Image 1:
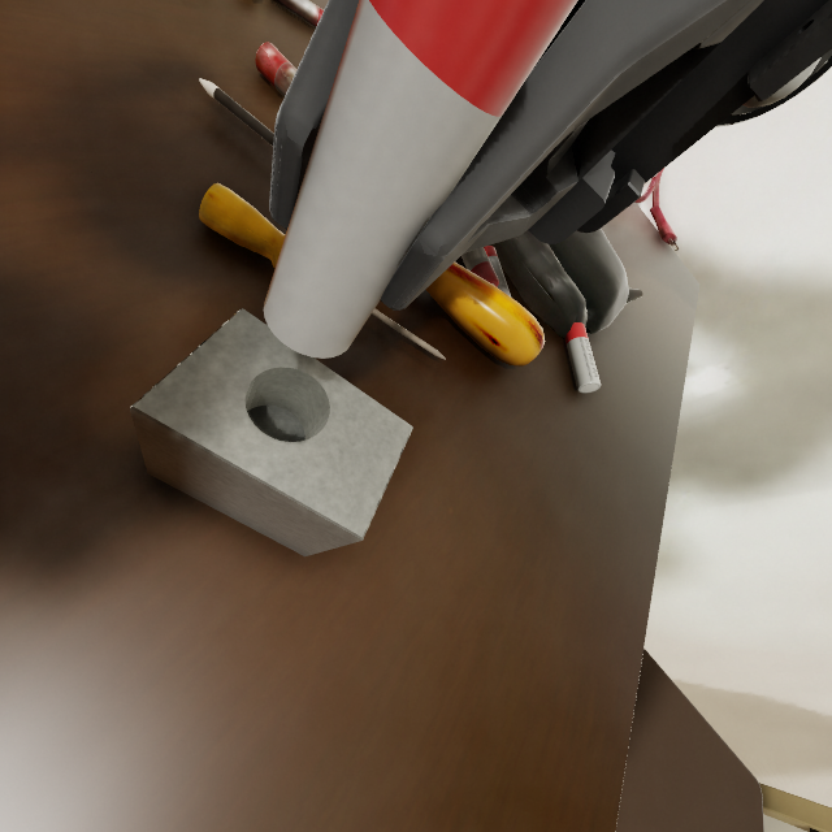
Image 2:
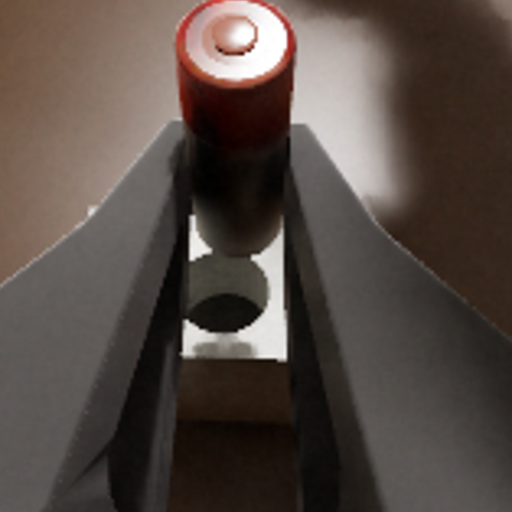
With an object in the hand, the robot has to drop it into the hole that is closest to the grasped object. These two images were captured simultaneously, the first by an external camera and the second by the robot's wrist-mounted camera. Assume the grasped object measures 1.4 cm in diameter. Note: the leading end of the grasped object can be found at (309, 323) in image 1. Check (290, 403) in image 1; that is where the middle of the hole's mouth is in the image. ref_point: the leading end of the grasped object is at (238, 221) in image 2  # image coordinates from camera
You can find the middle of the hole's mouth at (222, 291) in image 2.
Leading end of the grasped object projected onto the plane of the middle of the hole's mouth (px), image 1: (274, 396)
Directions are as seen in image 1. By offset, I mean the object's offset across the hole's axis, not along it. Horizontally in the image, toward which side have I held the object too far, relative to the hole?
The left.
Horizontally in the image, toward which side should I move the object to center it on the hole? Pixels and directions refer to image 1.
The right.
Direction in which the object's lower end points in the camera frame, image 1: [-0.52, 0.45, 0.73]
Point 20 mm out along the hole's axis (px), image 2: (218, 243)
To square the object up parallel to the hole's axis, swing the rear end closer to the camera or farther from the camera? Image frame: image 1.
Closer
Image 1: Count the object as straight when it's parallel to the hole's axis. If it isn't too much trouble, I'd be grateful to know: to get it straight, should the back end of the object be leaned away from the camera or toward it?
Toward
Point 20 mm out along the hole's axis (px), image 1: (316, 357)
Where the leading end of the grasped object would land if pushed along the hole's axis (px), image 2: (240, 288)
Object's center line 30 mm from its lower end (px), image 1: (404, 127)
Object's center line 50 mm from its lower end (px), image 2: (235, 33)
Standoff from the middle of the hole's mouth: 27.2 mm
